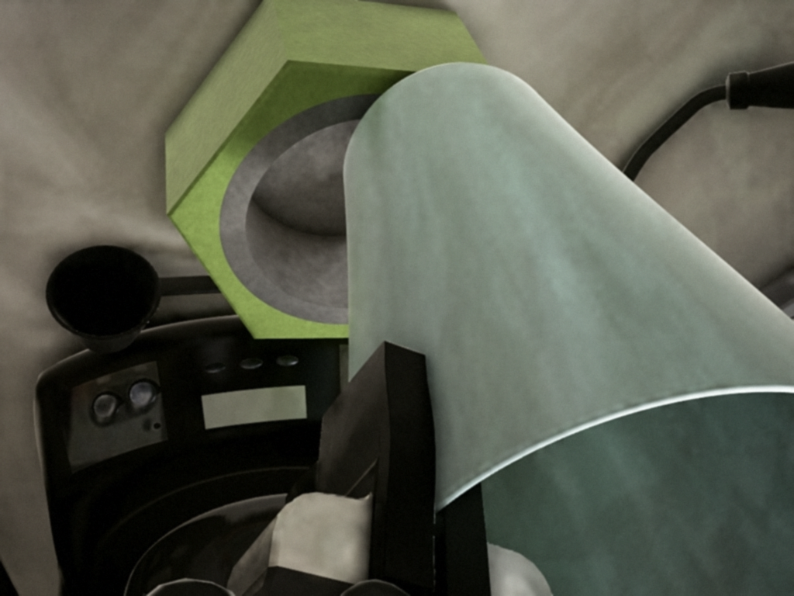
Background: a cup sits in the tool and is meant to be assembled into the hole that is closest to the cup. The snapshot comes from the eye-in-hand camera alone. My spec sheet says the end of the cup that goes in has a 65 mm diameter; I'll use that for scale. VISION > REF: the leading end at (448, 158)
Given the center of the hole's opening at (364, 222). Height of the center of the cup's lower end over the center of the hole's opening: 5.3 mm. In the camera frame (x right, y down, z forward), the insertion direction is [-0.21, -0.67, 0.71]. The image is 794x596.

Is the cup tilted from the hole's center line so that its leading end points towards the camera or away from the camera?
Away

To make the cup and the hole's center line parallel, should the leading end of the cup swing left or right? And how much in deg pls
1° left

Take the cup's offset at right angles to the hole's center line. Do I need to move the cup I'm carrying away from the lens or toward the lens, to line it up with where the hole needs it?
I need to move it away from the lens.

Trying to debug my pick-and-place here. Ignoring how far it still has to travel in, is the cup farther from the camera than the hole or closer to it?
Closer

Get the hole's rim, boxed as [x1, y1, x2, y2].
[246, 119, 477, 308]

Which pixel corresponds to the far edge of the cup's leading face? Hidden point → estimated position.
(472, 235)

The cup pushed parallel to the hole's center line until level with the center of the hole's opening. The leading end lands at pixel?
(443, 148)

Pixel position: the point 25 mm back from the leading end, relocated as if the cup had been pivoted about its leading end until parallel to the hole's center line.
(473, 214)
